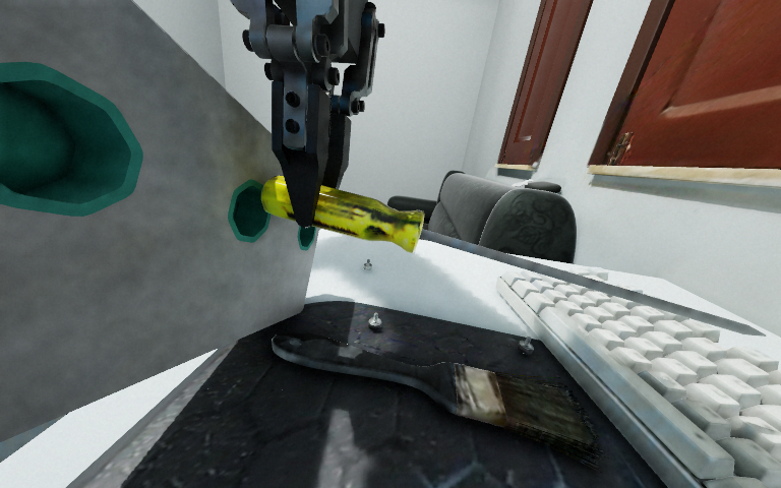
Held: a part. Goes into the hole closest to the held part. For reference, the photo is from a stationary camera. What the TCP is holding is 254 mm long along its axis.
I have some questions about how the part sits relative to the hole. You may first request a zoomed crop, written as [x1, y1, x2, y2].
[220, 80, 430, 290]
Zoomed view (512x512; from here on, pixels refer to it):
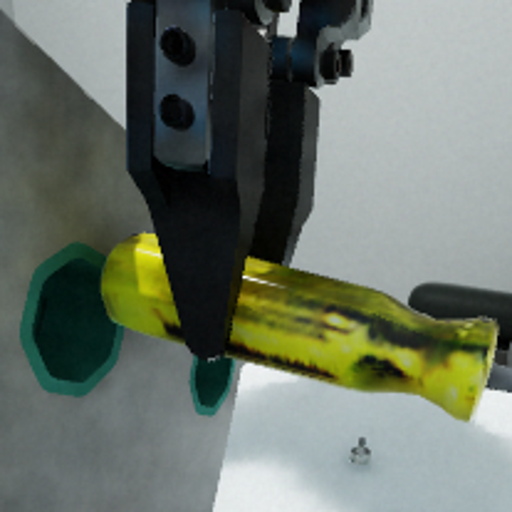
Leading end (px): (121, 277)
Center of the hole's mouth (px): (80, 322)
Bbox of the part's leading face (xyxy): [94, 236, 145, 315]
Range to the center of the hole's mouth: 14.5 cm
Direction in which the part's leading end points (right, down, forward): [-0.96, -0.27, 0.08]
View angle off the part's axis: 57°
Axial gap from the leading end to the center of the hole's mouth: 3 mm
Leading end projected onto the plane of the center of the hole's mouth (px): (110, 275)
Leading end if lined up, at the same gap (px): (92, 324)
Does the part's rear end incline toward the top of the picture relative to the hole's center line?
No
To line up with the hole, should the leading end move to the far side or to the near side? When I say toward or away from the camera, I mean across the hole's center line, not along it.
Near side
